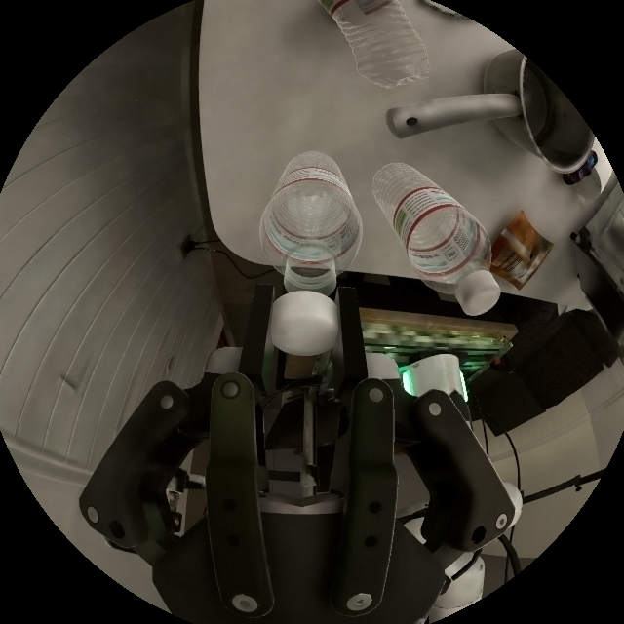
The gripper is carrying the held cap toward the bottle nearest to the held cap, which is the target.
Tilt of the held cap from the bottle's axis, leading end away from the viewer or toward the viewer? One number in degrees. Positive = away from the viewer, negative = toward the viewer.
0
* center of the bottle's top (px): [310, 268]
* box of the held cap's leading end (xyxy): [270, 290, 338, 335]
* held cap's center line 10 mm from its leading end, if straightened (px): [303, 336]
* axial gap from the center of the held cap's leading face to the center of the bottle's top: 29.0 mm
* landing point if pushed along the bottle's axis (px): [306, 271]
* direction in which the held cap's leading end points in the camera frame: [0.00, -0.75, 0.67]
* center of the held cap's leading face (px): [304, 315]
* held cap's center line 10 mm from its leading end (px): [303, 335]
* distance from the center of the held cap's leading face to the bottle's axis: 2.6 mm
